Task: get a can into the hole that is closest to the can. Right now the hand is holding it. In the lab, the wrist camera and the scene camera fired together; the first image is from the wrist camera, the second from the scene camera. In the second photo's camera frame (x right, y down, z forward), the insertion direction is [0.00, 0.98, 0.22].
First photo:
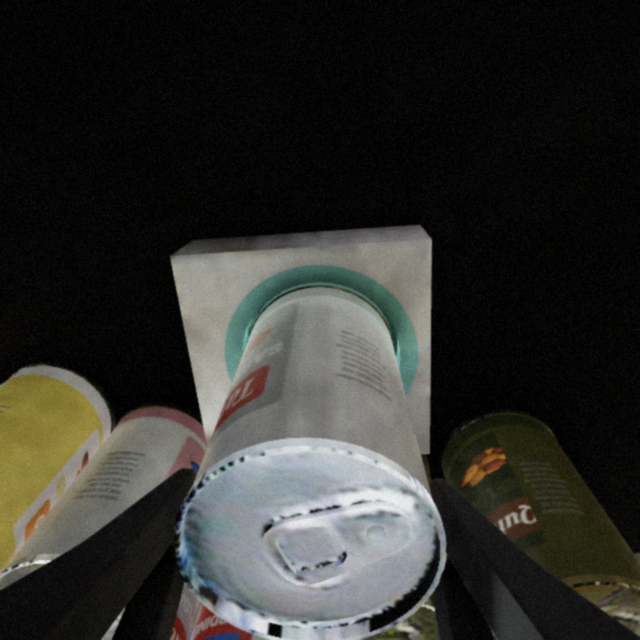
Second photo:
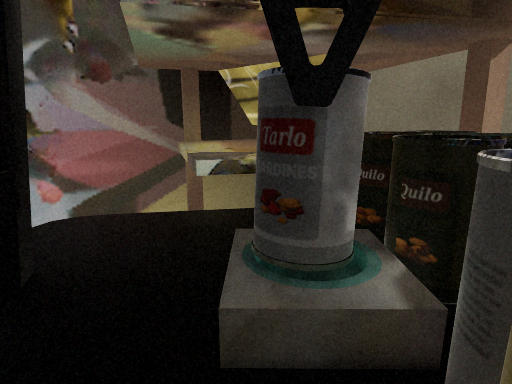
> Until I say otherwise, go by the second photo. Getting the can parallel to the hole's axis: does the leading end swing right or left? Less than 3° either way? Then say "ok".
ok

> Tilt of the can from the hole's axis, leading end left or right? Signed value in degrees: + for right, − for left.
-2

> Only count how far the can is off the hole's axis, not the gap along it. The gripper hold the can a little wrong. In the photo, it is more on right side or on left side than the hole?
Left side

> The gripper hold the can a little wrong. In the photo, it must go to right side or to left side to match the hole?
Right side

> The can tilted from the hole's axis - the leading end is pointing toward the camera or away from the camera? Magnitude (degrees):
2° toward

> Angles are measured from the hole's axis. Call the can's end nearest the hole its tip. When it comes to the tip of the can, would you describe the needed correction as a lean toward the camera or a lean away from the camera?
Away
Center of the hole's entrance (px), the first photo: x=320, y=358
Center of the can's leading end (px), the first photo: x=320, y=351
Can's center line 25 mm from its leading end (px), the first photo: x=318, y=387
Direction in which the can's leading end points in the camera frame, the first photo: [0.03, -0.40, 0.92]
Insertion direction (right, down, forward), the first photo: [0.05, -0.37, 0.93]
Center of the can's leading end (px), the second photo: x=301, y=249
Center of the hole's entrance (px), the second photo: x=309, y=253
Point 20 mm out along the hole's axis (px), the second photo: x=310, y=217
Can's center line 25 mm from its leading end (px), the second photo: x=304, y=203
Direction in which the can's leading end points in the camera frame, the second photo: [-0.03, 0.98, 0.20]
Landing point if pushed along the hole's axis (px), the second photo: x=301, y=253
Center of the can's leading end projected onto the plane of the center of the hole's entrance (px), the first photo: x=320, y=348

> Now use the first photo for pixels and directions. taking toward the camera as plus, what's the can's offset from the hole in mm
+4.3 mm
